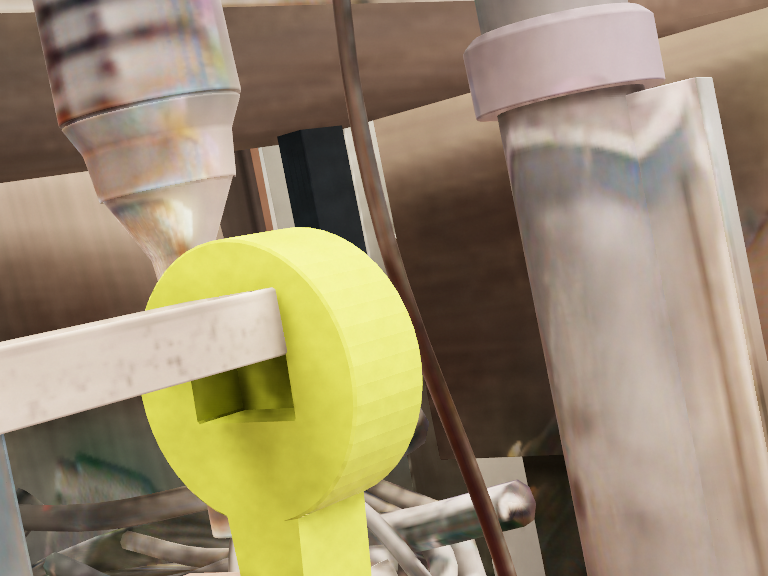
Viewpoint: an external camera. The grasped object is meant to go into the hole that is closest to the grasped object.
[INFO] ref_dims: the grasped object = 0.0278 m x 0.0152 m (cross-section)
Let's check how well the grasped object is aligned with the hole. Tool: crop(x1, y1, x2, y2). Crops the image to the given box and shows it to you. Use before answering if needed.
crop(0, 60, 430, 490)
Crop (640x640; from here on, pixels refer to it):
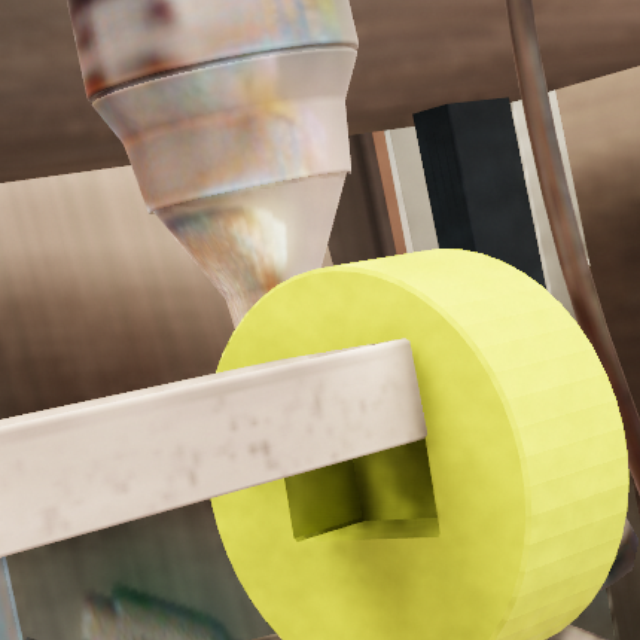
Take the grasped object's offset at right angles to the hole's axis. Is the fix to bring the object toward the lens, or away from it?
Away from the lens, 3.6 mm.
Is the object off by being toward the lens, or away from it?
Toward the lens, 3.6 mm.
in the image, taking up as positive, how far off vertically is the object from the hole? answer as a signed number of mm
+12.7 mm
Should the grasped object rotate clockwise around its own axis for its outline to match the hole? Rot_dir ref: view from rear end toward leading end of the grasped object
Yes
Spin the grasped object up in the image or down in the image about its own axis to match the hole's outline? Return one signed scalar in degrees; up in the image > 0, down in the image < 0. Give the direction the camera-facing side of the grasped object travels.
-2.5
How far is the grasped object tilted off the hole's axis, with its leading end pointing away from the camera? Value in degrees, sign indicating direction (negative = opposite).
1.0
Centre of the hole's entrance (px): (356, 482)
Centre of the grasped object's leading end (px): (350, 398)
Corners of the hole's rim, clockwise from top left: (276, 430), (422, 418), (440, 537), (294, 542)
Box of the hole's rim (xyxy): [276, 418, 440, 542]
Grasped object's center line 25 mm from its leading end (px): (235, 426)
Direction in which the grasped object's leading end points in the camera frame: [0.58, -0.14, 0.81]
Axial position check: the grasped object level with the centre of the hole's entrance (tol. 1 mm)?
Yes
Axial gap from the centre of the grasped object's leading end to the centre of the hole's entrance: 0.3 mm
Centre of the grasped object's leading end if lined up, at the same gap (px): (355, 482)
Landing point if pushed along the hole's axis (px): (351, 397)
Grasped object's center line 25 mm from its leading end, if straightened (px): (233, 426)
